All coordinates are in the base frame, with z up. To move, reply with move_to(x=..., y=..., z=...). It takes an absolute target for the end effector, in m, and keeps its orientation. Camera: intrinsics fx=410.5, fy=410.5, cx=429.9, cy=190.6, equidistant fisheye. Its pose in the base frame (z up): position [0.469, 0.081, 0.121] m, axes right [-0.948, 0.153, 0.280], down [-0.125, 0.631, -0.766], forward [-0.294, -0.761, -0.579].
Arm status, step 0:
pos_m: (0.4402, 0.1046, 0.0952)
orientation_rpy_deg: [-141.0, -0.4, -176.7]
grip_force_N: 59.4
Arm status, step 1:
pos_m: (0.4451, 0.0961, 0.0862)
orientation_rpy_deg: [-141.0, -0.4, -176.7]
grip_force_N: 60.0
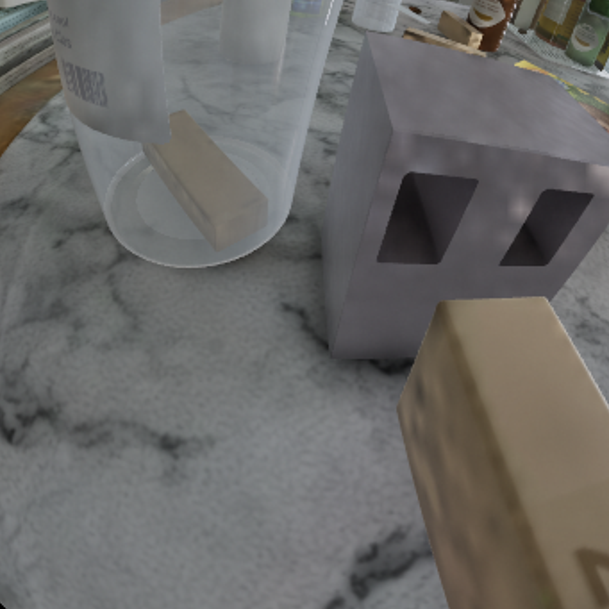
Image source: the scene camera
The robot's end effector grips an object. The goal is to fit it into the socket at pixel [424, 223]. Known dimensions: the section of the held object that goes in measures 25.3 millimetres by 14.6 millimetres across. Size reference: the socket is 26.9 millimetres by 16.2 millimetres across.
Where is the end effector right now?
(0.4451, 0.0961, 0.0862)
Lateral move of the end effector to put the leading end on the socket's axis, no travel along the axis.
move_to(x=0.4383, y=0.0956, z=0.0740)
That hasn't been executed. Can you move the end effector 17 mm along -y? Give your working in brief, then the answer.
Now at (0.4451, 0.0961, 0.0862)
Move by (0.0000, -0.0170, 0.0000)
x: 0.4451 + 0.0000 = 0.4451
y: 0.0961 - 0.0170 = 0.0791
z: 0.0862 + 0.0000 = 0.0862
Answer: move_to(x=0.4451, y=0.0791, z=0.0862)
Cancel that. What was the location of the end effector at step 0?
(0.4402, 0.1046, 0.0952)
